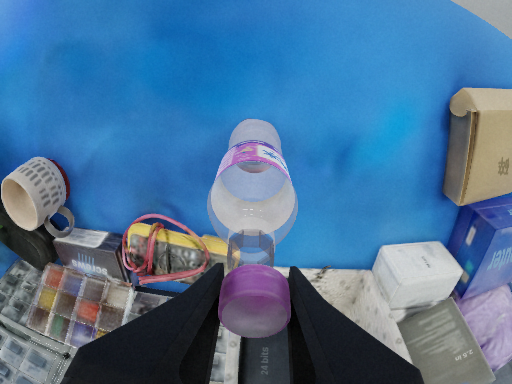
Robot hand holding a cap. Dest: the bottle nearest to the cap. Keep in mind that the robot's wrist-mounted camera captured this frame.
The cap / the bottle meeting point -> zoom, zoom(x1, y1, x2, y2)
zoom(210, 200, 340, 330)
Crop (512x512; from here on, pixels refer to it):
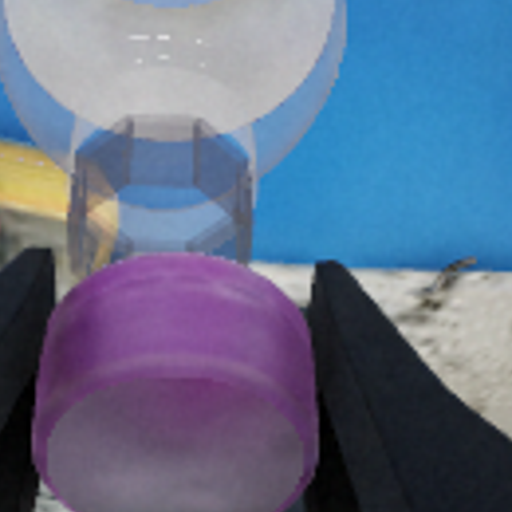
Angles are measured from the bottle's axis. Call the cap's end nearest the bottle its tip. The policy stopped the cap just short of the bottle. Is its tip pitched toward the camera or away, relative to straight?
Its tip is pitched away from the camera.
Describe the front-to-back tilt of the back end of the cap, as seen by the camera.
Leaning toward the camera
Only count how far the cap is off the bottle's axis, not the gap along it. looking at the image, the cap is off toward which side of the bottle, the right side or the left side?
the right side
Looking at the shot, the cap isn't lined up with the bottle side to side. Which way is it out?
Right
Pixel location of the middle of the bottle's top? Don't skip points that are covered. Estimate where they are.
[159, 249]
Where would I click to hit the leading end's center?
[177, 354]
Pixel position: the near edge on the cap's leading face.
[180, 249]
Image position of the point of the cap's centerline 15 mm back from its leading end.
[175, 451]
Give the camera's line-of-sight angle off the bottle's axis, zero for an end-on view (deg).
43°
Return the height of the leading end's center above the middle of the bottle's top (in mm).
18 mm
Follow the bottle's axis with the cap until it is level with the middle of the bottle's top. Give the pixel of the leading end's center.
[178, 251]
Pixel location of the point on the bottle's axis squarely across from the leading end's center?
[156, 352]
